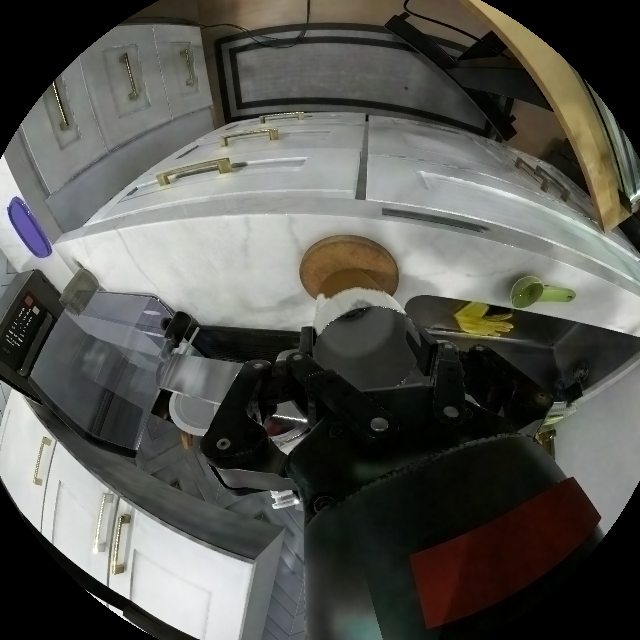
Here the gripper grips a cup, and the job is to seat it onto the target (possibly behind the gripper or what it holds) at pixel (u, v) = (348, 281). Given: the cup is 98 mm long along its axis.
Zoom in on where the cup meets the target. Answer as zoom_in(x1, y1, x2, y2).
zoom_in(160, 160, 430, 430)
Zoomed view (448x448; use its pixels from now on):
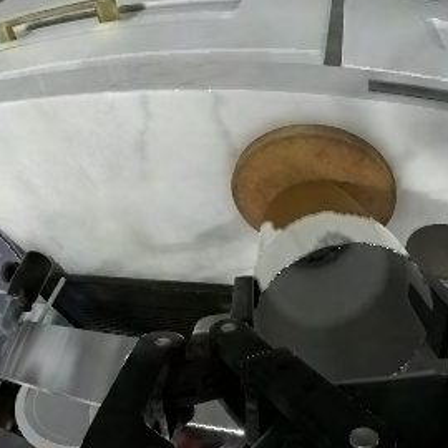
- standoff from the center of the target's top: 18.6 mm
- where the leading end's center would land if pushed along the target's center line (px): (312, 201)
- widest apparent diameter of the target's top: 165 px
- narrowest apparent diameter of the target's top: 117 px
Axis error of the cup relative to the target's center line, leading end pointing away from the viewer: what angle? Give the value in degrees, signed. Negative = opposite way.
28
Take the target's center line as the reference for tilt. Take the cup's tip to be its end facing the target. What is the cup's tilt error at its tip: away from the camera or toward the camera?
The tip is off by 28° away from the camera.
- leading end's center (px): (309, 224)
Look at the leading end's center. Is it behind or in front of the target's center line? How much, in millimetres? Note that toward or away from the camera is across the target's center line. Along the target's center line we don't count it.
in front, 0.4 mm
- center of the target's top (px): (312, 201)
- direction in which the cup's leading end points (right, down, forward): [-0.04, -0.47, 0.88]
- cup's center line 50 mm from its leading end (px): (324, 265)
